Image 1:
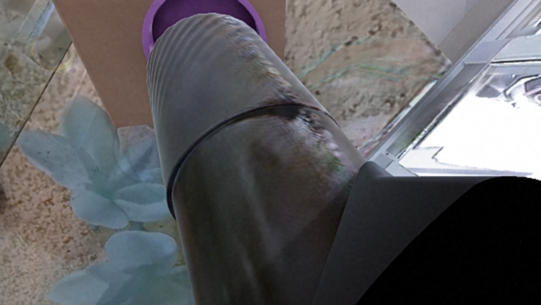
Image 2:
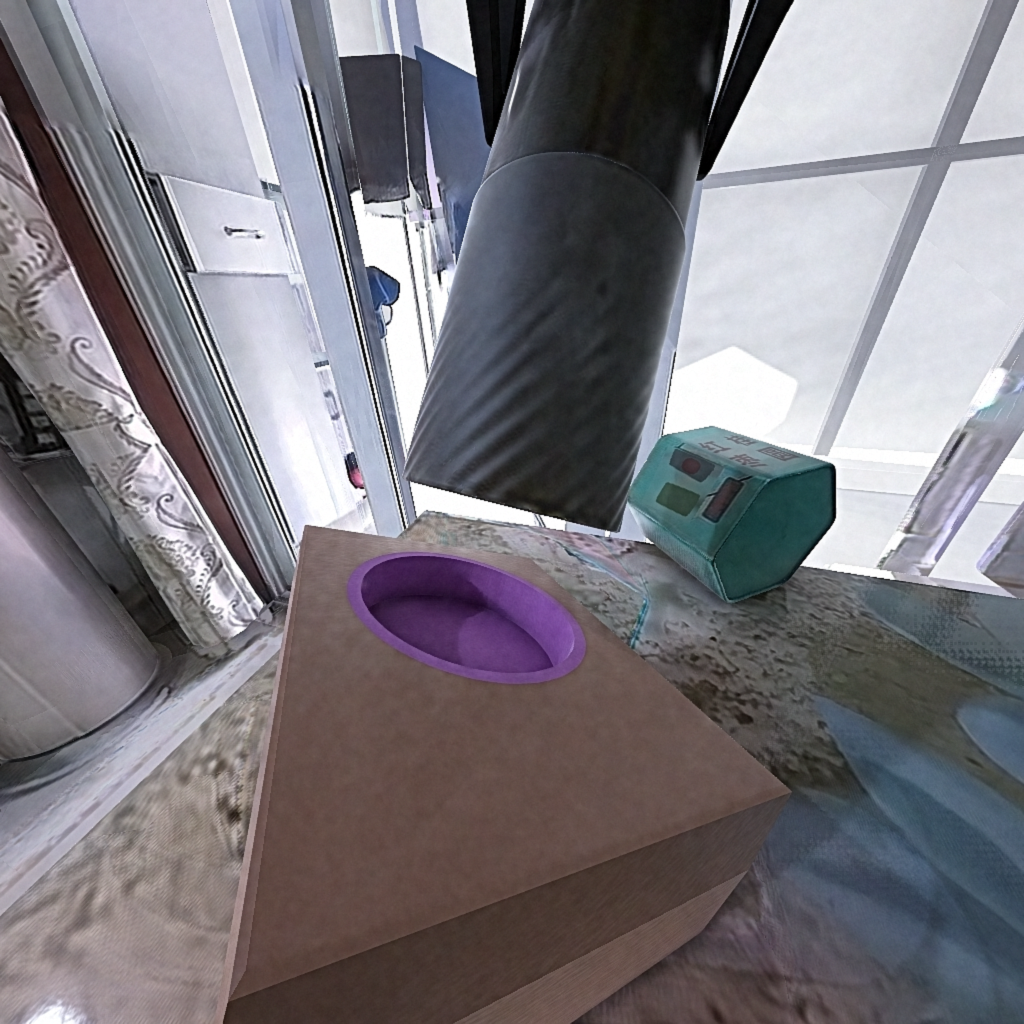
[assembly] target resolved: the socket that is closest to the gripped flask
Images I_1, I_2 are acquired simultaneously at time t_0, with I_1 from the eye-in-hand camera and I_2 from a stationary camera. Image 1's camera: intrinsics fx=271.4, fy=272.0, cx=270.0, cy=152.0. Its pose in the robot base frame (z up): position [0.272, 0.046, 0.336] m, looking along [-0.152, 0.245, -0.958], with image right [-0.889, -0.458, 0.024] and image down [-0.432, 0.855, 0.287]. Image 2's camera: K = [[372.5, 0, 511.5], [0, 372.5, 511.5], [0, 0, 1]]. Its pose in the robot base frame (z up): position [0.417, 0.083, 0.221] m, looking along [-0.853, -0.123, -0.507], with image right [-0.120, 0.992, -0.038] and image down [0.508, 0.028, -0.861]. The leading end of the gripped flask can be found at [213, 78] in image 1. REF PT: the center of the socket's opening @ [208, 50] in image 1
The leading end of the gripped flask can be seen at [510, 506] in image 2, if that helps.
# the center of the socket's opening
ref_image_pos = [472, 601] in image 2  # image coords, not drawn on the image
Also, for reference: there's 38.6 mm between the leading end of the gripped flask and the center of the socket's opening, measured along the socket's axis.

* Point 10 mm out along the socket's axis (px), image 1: [208, 55]
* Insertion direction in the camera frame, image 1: [-0.20, -0.66, 0.72]
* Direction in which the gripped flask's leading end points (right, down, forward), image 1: [-0.37, -0.64, 0.67]
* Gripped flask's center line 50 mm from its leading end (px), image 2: [543, 374]
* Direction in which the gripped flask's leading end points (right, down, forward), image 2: [-0.24, 0.97, 0.02]
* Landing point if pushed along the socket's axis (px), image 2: [480, 599]
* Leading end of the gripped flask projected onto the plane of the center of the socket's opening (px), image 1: [210, 54]
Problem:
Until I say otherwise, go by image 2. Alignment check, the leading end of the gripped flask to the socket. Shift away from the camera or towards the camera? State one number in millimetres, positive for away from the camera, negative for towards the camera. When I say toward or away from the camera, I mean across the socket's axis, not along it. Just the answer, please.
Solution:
-3.1
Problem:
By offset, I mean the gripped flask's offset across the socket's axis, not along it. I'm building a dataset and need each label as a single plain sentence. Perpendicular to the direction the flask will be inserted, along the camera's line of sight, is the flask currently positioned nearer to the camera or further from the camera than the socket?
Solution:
It is positioned further from the camera.
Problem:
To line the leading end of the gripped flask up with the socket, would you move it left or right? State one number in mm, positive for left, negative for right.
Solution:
+2.5
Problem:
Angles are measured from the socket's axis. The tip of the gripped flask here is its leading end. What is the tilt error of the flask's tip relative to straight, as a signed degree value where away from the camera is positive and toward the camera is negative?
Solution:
-10°
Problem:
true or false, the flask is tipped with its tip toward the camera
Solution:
true
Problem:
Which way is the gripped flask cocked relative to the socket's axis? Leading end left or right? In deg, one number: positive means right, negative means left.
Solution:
+4
